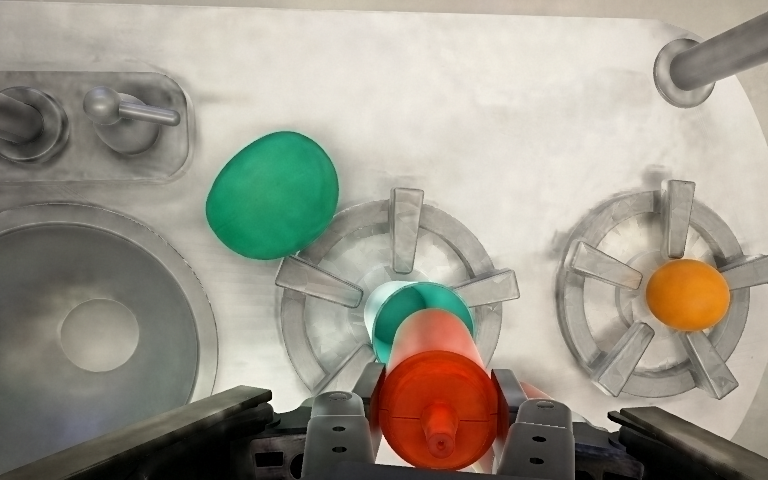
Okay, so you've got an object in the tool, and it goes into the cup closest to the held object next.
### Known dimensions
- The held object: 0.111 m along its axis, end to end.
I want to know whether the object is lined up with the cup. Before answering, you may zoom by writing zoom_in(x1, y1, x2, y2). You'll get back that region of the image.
zoom_in(380, 100, 760, 480)
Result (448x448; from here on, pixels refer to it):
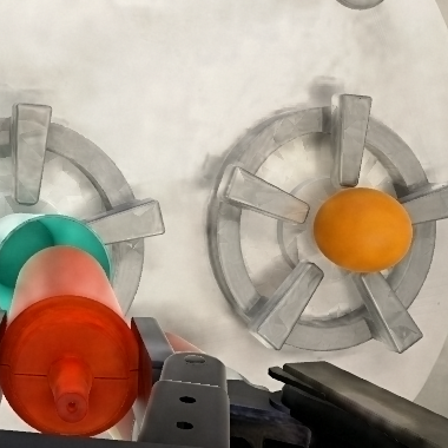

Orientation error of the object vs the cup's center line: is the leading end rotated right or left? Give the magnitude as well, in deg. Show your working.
Leading end at (62, 291)
50 mm back along its center line: (65, 328)
If it were straight, that would be at (105, 326)
The difference has a component of 38.3 px left
At about 3.27 px/mm, that's 38.3 / 3.27 = 11.7 mm
Its back end leans asin(11.7 / 50) = 14° that way, so its leading end points right
So: 14° right

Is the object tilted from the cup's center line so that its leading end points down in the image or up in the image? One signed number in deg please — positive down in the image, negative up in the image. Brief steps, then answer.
Leading end at (62, 291)
50 mm back along its center line: (65, 328)
If it were straight, that would be at (105, 326)
The difference has a component of 1.6 px down in the image
At about 3.38 px/mm, that's 1.6 / 3.38 = 0.5 mm
Its back end leans asin(0.5 / 50) = 1° that way, so its leading end points up in the image
So: -1

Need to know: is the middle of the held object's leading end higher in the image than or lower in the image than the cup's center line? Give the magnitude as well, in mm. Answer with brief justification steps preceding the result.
Leading end at (62, 291), cup at (52, 277)
Gap along the axis ≈ 10.3 mm
Pushed straight in, it lands at (55, 286)
Its miss has a component of 9.2 px down in the image
Scale that way ≈ 2.58 px/mm
Offset = 9.2 / 2.58 = 3.6 mm
So: 3.6 mm lower

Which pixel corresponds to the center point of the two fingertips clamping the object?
(69, 352)

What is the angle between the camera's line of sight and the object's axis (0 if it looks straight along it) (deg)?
12

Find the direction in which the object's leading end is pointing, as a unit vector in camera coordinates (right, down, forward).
[0.07, -0.02, 1.00]

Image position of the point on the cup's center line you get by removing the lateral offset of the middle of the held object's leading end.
(59, 282)
